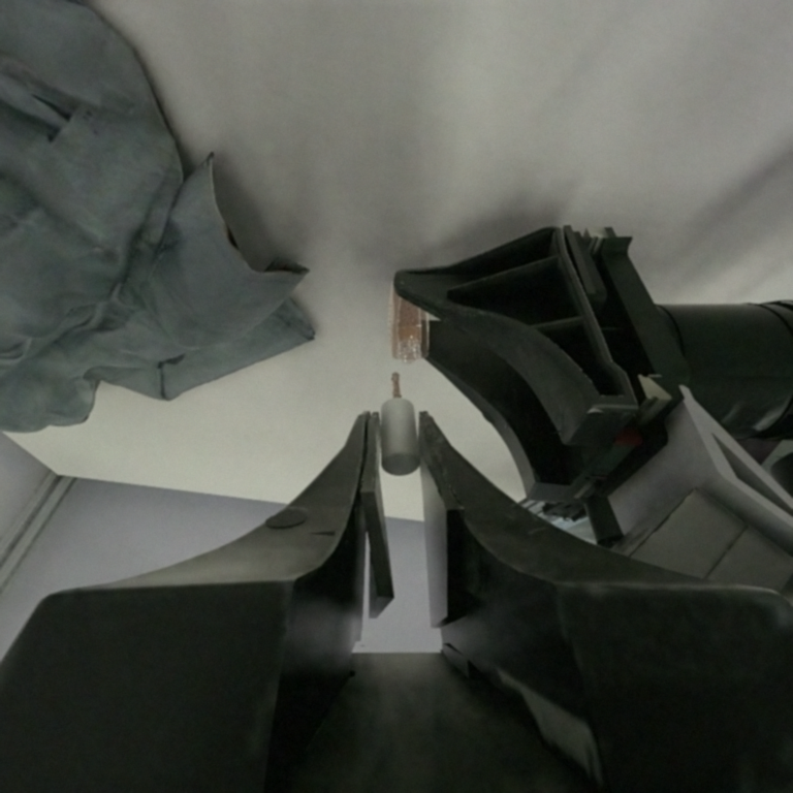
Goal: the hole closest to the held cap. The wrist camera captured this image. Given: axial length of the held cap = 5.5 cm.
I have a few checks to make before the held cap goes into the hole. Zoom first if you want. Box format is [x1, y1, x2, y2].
[350, 320, 460, 430]
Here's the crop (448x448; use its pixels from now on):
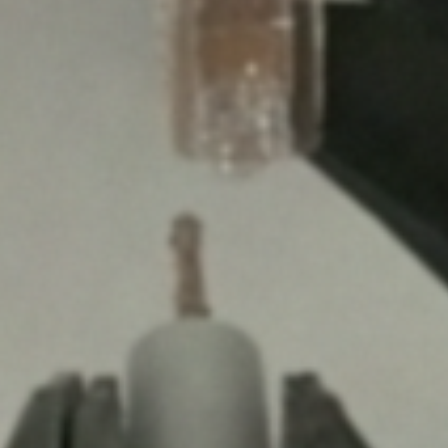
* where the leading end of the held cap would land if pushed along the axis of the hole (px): [187, 182]
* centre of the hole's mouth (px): [240, 159]
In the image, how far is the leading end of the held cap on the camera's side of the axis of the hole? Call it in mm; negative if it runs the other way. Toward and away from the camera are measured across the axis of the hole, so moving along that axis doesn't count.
-4.6
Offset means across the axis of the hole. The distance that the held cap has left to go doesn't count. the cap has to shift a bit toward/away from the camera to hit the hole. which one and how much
toward, 4.6 mm
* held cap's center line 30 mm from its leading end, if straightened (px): [171, 435]
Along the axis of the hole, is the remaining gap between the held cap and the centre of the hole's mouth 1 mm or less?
no
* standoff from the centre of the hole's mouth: 6.4 mm
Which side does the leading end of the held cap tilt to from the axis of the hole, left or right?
left
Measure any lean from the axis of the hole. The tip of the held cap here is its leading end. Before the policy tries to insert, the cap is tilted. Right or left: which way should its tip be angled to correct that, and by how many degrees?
Right, 5 degrees
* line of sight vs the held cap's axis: 39°
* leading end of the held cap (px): [185, 222]
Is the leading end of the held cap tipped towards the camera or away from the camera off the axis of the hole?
away
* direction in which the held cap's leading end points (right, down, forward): [-0.04, -0.68, 0.74]
